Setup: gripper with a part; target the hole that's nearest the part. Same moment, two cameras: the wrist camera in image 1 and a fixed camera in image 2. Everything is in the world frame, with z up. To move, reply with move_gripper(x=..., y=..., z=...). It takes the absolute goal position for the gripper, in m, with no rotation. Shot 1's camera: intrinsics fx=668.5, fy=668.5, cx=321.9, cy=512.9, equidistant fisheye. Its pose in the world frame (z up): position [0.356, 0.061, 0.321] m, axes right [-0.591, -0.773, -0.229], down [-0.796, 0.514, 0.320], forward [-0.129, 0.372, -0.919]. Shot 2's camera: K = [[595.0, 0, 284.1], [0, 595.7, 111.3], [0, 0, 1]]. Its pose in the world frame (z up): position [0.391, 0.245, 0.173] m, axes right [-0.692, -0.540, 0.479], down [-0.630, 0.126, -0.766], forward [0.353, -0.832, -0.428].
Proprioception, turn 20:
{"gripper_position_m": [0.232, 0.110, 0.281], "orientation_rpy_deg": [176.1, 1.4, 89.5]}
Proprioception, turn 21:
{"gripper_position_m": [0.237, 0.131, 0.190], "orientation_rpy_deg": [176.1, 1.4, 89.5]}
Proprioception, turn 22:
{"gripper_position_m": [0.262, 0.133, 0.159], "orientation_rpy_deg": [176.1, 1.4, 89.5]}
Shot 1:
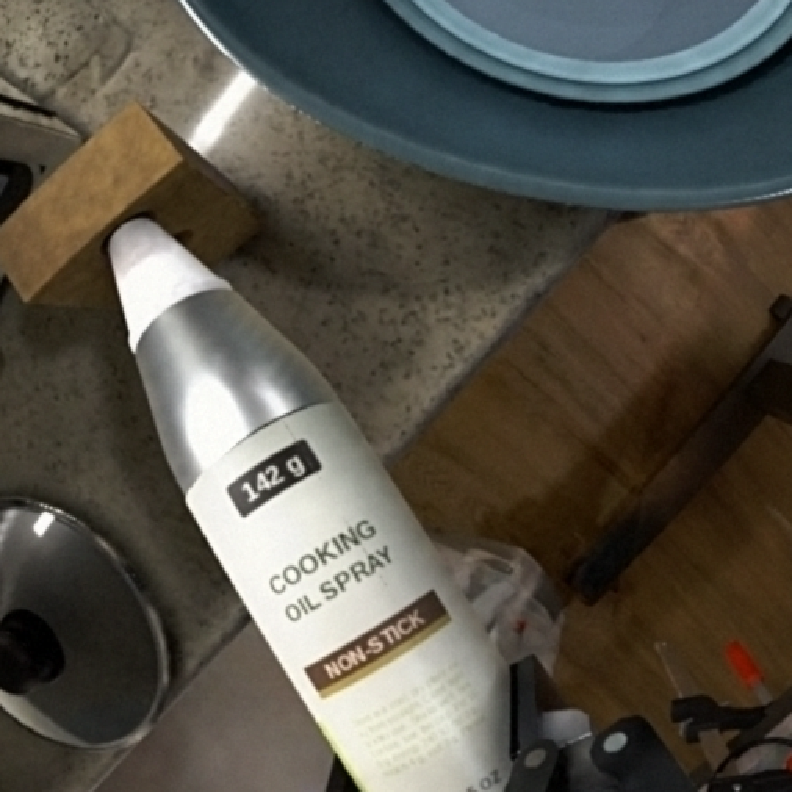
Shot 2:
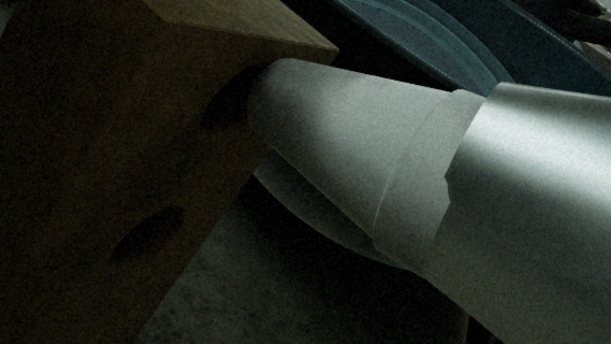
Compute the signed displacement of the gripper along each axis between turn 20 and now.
[0.030, 0.023, -0.122]
